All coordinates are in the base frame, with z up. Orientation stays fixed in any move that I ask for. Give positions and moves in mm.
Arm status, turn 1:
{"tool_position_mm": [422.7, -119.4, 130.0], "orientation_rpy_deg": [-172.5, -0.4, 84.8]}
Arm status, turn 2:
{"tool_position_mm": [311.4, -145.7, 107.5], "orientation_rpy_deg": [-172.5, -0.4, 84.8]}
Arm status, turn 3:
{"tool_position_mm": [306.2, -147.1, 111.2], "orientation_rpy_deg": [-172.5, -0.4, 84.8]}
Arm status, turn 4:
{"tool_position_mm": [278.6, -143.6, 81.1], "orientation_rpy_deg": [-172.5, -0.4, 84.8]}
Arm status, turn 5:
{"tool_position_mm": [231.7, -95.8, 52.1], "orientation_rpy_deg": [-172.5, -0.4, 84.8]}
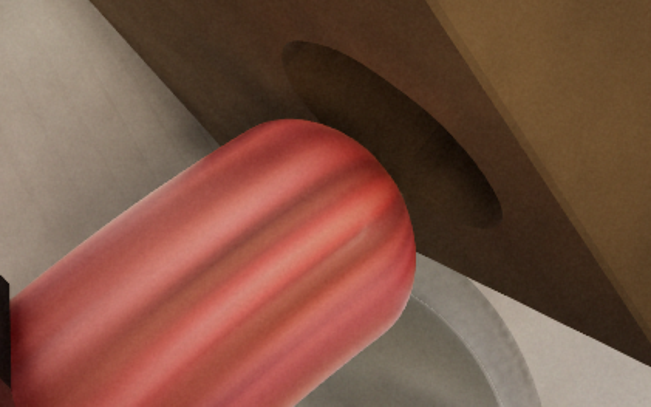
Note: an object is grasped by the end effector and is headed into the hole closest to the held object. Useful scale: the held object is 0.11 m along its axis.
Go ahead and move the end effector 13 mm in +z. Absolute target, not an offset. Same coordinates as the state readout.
[231.7, -95.8, 65.1]
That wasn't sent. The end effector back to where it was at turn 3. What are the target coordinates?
[306.2, -147.1, 111.2]
